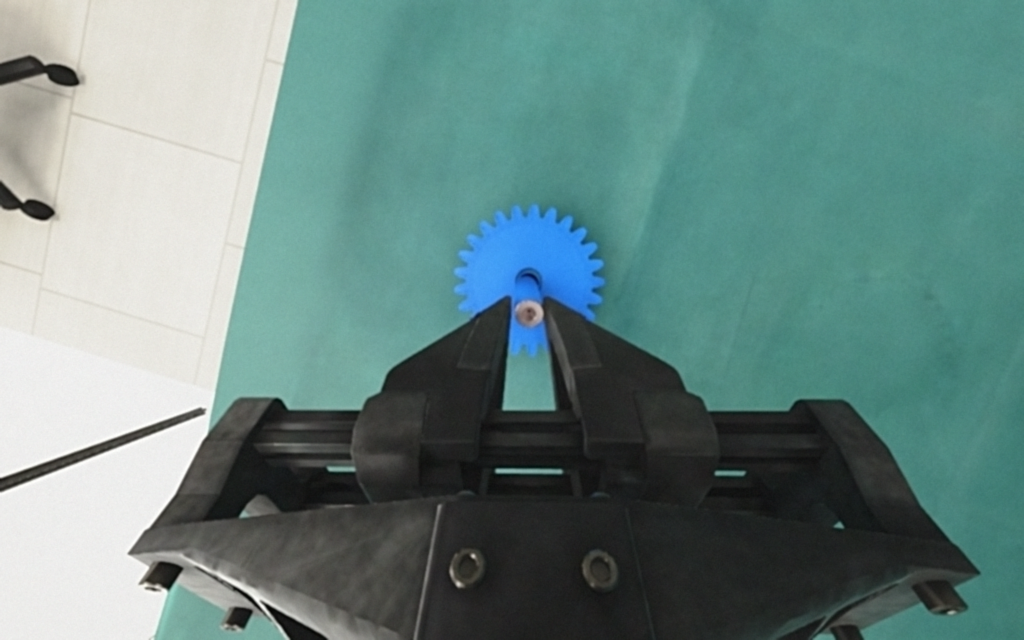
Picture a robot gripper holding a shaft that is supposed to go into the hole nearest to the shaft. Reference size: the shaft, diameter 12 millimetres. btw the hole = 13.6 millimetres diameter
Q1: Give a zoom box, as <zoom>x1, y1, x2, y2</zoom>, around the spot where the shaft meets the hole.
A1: <zoom>490, 240, 590, 340</zoom>
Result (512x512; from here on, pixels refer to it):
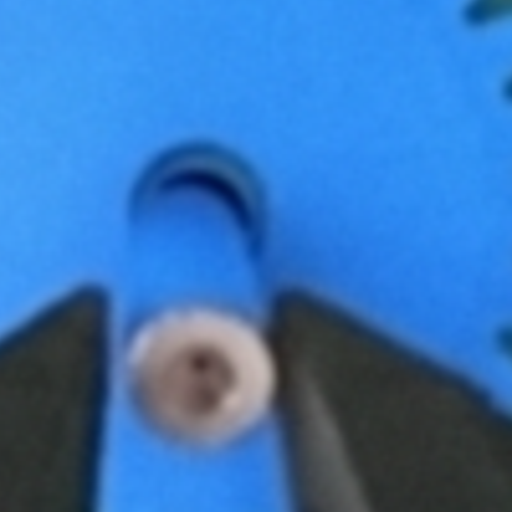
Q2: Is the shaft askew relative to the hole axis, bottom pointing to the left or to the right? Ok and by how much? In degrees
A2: Left, 1.7°
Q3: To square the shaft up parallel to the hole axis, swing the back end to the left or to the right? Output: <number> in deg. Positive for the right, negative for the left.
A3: -1.7
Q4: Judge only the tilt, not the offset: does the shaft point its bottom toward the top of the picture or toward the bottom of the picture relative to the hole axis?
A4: Up
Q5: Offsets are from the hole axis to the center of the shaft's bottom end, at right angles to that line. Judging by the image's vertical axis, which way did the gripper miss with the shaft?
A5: Down
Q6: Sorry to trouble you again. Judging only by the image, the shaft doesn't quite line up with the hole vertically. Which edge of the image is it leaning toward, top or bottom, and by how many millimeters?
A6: Bottom, 3.1 mm
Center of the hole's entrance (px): (198, 212)
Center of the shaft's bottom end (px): (184, 241)
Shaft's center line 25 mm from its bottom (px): (191, 301)
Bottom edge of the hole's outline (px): (198, 277)
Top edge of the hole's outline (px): (198, 146)
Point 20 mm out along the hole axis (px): (199, 206)
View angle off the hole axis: 1.6°
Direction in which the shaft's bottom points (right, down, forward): [0.01, -0.30, 0.95]
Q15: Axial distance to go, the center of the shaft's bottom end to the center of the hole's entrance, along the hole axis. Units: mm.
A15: Hard to tell when looking along the axis: about 0 to 7 mm. A side view would settle it.
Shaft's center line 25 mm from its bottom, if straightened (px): (183, 238)
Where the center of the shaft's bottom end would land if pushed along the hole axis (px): (184, 242)
